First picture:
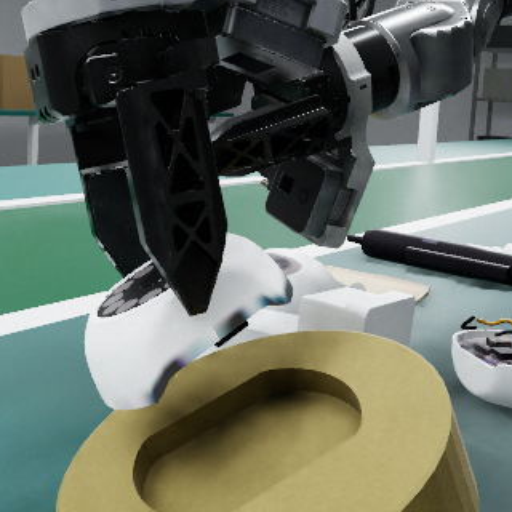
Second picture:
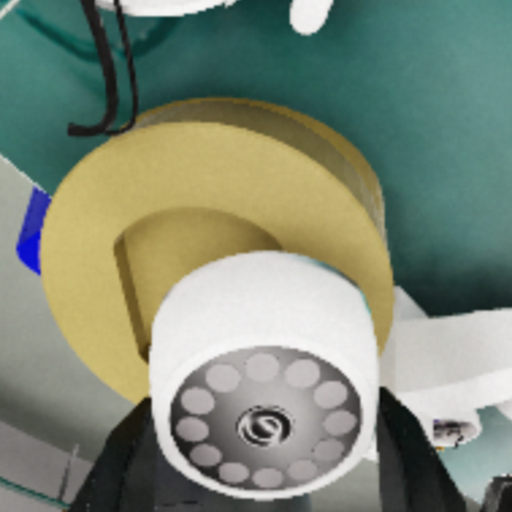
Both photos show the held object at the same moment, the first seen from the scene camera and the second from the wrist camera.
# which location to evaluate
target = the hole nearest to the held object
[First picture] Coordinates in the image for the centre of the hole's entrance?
(244, 435)
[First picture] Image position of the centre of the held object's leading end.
(197, 340)
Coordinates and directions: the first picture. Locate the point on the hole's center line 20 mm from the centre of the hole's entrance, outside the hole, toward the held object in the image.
(225, 387)
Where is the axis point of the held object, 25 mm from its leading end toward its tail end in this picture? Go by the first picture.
(163, 284)
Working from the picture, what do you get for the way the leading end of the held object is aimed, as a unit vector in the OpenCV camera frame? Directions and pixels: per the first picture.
[0.51, 0.85, 0.12]
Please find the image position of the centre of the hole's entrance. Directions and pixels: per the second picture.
(202, 309)
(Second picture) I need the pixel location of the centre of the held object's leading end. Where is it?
(265, 370)
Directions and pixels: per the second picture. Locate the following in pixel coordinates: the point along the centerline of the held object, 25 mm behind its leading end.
(265, 418)
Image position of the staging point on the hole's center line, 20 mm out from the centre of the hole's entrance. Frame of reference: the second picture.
(188, 342)
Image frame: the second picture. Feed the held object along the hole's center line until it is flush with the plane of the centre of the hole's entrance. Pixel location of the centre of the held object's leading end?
(276, 321)
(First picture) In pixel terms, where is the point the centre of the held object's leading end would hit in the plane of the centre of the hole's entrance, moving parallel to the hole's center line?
(221, 401)
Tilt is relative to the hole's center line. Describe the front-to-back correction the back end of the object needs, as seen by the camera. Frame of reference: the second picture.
Leaning away from the camera
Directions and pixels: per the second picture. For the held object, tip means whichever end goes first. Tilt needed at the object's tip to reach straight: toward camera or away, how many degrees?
Toward, 11°
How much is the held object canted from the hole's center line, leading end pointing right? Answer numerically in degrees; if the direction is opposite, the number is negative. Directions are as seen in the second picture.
-6
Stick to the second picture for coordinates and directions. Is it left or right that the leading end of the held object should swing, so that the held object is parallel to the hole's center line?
Right
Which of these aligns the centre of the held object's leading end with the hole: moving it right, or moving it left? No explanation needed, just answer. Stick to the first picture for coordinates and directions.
Right
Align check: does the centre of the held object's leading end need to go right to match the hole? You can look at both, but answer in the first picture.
Yes
